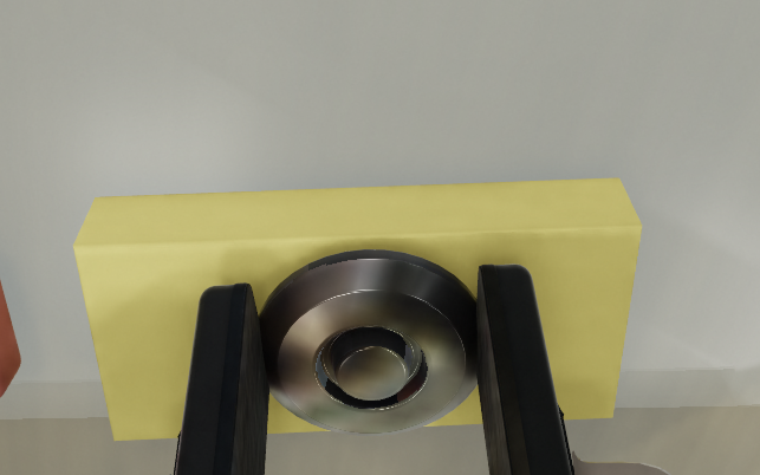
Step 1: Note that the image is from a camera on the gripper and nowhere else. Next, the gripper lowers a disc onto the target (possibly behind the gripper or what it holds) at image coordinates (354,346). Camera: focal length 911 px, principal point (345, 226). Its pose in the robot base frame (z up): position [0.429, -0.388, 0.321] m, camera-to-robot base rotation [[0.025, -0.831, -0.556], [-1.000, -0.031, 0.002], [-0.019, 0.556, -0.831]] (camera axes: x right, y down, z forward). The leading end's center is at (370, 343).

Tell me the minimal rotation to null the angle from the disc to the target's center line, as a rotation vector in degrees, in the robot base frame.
[-1, 0, 0]
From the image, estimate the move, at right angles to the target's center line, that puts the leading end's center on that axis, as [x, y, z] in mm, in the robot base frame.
[-2.6, 2.2, 0.0]
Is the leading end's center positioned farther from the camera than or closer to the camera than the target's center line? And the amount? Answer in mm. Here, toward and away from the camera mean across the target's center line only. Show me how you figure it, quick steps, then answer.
Leading end at (370, 343), target at (354, 346)
Gap along the axis ≈ 2.2 mm
Pushed straight on, it lands at (370, 333)
Its miss has a component of 13.3 px closer to the camera
Scale that way ≈ 5.3 px/mm
Offset = 13.3 / 5.3 = 2.5 mm
=> 2.5 mm closer
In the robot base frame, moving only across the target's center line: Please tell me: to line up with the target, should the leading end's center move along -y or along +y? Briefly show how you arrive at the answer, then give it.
Move right ≈ -2.3 mm, along [0.03, -1.00, 0.00]
Move farther from the camera ≈ 2.5 mm, along [-1.00, -0.03, 0.00]
y: -2.3 × -1.0 + 2.5 × -0.03 = 2.2 mm
=> +y
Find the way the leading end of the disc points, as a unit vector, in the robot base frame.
[0.00, 0.01, -1.00]
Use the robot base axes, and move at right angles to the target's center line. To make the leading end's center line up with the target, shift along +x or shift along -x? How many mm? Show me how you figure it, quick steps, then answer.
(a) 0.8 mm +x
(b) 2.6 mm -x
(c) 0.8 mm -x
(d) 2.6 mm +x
Move right ≈ -2.3 mm, along [0.03, -1.00, 0.00]
Move farther from the camera ≈ 2.5 mm, along [-1.00, -0.03, 0.00]
x: -2.3 × 0.03 + 2.5 × -1.0 = -2.6 mm
=> b
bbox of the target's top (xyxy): [60, 230, 645, 442]
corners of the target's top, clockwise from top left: (60, 248), (645, 230), (613, 432), (113, 442)
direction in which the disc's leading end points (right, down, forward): [0.01, -0.55, 0.83]
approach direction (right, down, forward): [0.02, -0.56, 0.83]
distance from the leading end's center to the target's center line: 3.4 mm
